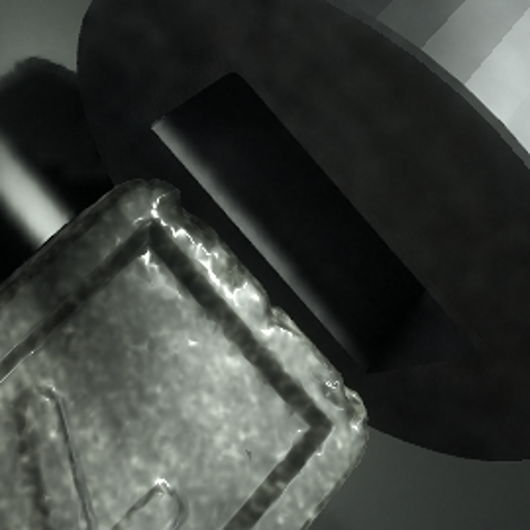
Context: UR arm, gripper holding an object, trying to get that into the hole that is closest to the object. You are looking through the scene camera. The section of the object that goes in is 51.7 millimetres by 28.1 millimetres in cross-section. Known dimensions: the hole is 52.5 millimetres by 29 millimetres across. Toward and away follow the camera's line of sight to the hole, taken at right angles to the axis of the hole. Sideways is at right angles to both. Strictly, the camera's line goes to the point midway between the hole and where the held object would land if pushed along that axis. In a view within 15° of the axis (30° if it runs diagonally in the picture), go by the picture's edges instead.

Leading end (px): [239, 294]
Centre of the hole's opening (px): [304, 233]
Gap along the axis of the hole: 8 mm
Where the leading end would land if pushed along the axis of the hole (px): [272, 256]
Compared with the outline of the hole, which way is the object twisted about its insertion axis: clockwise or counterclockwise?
It's twisted counterclockwise.
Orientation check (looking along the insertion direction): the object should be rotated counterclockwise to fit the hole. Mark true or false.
False
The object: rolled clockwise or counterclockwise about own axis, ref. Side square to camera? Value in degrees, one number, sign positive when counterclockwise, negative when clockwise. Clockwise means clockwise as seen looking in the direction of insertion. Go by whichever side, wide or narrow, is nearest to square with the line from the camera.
-10
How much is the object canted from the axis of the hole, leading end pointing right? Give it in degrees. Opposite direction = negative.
1
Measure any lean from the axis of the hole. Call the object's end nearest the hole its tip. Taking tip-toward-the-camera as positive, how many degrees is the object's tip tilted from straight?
6 degrees
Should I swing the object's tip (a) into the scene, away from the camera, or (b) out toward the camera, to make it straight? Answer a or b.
a
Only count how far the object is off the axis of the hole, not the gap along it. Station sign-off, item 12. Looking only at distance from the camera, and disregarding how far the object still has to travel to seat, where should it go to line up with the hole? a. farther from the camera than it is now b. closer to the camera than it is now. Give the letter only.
b
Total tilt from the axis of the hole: 6 degrees
